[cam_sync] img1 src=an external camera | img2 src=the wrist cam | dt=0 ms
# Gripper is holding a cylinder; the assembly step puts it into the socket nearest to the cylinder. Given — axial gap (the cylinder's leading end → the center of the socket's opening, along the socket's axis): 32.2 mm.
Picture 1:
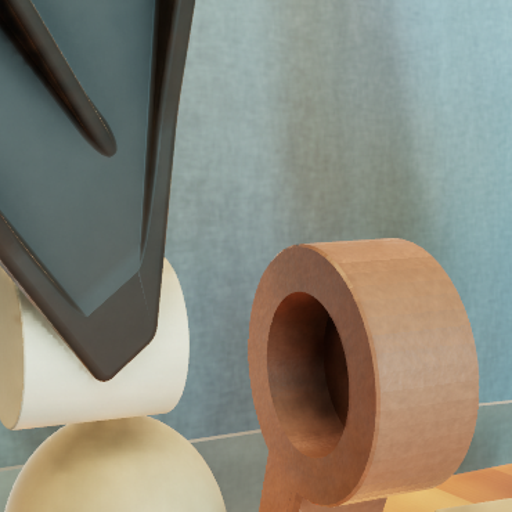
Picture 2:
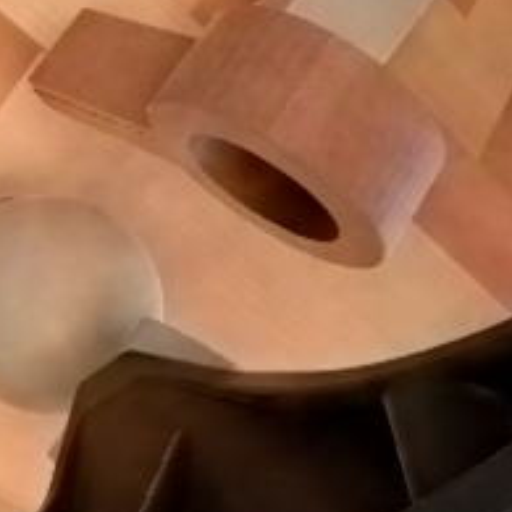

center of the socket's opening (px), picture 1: [305, 374]
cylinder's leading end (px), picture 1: [159, 332]
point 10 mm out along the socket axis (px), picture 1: [259, 380]
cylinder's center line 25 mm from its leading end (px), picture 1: [21, 342]
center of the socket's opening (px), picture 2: [262, 190]
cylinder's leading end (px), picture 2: [214, 364]
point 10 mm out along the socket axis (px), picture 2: [232, 234]
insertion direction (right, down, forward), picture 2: [0.56, -0.76, 0.33]
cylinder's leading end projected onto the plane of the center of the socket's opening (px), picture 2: [315, 210]
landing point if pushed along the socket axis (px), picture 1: [314, 317]
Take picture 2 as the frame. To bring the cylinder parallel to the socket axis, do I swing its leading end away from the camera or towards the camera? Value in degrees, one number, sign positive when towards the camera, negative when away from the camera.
+1.1
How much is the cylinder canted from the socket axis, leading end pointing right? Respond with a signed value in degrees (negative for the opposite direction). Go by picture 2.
-0.2
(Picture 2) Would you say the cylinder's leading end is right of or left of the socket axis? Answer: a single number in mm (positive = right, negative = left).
+10
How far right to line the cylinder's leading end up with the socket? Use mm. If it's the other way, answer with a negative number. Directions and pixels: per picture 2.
-10
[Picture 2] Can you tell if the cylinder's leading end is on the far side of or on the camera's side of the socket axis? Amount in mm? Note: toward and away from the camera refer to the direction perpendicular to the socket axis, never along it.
camera's side, 8 mm
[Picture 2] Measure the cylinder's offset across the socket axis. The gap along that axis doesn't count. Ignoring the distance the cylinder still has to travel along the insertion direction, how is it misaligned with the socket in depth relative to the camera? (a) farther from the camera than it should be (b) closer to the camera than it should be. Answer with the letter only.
b
